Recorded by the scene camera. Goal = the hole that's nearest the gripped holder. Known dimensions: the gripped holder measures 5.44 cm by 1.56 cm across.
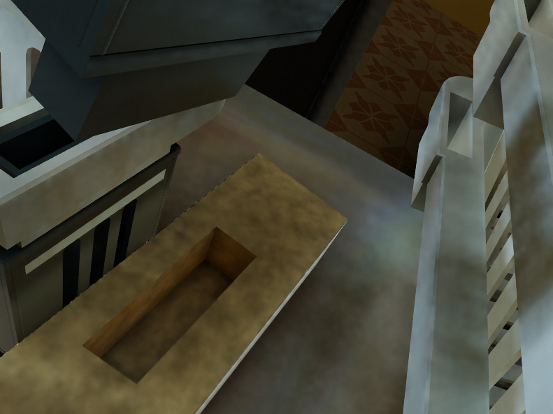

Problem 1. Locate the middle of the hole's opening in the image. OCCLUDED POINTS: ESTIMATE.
(181, 294)
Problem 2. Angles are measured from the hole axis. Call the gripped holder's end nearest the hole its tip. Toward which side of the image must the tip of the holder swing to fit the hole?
Right
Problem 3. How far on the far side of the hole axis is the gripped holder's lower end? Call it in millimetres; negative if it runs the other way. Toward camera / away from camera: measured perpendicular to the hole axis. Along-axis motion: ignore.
-0.1
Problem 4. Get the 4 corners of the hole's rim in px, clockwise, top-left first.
(81, 345), (216, 226), (257, 256), (136, 384)
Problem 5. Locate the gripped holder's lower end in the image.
(152, 94)
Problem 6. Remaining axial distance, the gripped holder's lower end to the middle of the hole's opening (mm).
69.2 mm
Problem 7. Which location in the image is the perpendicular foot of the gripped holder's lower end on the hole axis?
(236, 121)
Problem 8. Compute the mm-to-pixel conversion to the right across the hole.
3.5
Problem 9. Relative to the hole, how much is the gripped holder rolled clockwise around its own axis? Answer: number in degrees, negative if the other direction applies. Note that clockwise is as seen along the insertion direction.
5.0
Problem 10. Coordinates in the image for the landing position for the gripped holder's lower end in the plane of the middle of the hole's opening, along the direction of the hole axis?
(128, 285)
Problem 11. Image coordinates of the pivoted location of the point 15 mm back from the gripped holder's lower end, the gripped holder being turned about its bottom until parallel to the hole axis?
(162, 14)
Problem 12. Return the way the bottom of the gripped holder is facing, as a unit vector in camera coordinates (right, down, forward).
[-0.66, 0.46, 0.59]
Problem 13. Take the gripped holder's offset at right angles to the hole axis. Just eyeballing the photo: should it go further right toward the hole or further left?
It should go further right.
